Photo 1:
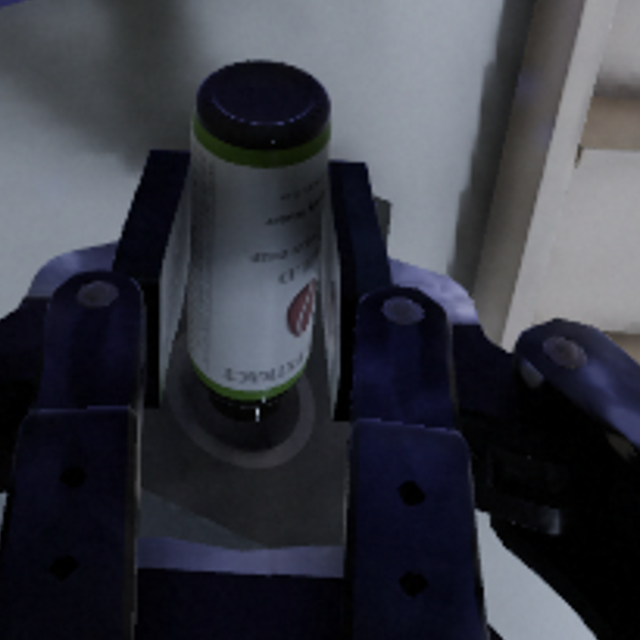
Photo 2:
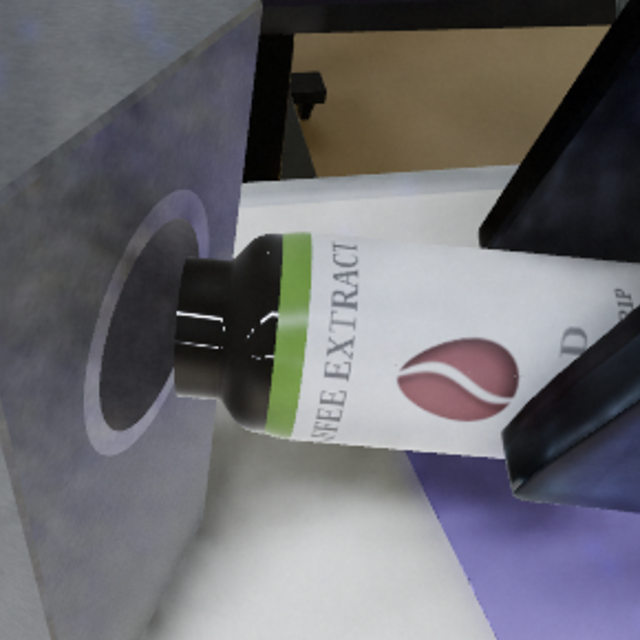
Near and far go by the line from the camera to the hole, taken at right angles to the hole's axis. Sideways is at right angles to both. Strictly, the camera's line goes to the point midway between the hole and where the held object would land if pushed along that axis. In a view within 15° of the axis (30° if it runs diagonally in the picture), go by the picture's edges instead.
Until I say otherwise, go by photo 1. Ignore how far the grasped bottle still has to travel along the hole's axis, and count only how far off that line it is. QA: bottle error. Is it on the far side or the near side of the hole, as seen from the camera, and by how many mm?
Near side, 2 mm

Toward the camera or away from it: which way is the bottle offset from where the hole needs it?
Toward

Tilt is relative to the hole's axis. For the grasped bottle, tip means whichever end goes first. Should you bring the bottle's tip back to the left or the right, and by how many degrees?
The left, 17°
